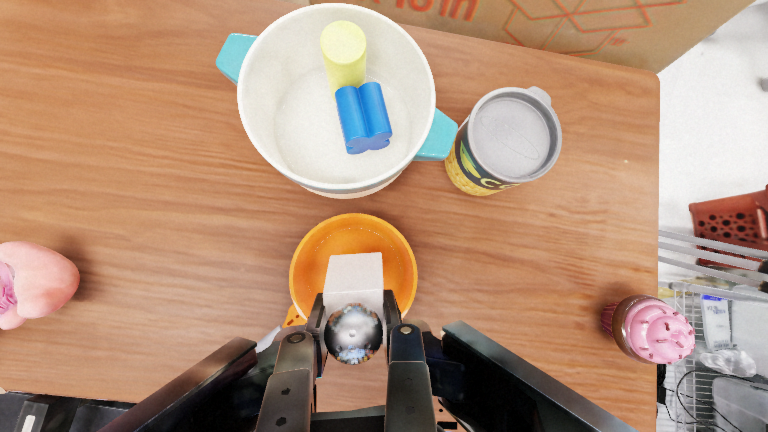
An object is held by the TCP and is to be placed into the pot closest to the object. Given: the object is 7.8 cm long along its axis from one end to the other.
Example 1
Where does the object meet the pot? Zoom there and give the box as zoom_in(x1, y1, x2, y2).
zoom_in(220, 180, 470, 430)
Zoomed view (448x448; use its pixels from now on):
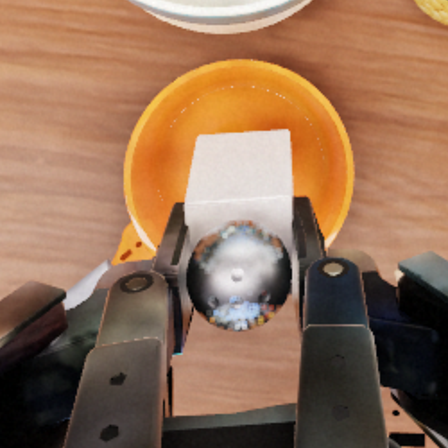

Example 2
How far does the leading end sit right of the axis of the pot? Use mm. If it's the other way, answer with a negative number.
2.2

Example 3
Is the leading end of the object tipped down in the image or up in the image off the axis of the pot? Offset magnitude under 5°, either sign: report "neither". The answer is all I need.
up

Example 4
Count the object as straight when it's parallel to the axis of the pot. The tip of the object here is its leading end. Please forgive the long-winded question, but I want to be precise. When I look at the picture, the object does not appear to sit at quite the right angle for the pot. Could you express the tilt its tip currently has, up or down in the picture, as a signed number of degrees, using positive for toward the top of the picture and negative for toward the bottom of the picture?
+14°

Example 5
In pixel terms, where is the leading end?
[246, 175]

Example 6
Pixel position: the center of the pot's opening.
[241, 173]

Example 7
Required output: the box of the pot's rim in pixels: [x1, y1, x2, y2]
[131, 66, 346, 284]

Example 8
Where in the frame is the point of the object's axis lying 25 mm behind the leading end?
[244, 202]

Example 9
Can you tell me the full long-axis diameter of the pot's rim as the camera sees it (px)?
220

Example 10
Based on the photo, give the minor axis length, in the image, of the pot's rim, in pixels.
213

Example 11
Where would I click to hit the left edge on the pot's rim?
[131, 174]

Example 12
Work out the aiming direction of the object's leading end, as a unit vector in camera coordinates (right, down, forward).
[-0.07, -0.14, 0.99]

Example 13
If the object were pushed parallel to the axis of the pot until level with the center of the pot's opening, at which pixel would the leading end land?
[246, 174]
